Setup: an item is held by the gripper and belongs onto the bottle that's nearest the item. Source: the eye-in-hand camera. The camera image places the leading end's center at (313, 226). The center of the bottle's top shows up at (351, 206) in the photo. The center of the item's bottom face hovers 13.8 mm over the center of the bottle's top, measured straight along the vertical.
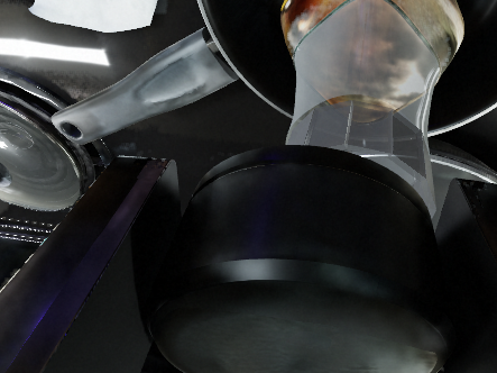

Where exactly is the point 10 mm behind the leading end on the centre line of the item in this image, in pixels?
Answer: (308, 284)
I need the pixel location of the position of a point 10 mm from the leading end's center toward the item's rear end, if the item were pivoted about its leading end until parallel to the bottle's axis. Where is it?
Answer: (301, 283)
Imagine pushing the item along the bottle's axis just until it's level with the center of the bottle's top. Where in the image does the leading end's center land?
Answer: (325, 168)
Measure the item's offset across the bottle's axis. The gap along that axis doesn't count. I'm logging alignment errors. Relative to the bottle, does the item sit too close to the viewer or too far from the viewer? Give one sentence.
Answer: It sits too close to the viewer.
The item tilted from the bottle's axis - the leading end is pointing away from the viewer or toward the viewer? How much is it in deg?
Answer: 1° away
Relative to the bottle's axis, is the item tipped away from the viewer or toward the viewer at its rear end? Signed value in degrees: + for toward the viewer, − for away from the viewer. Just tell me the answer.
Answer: +1
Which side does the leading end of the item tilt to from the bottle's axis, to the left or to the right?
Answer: Left
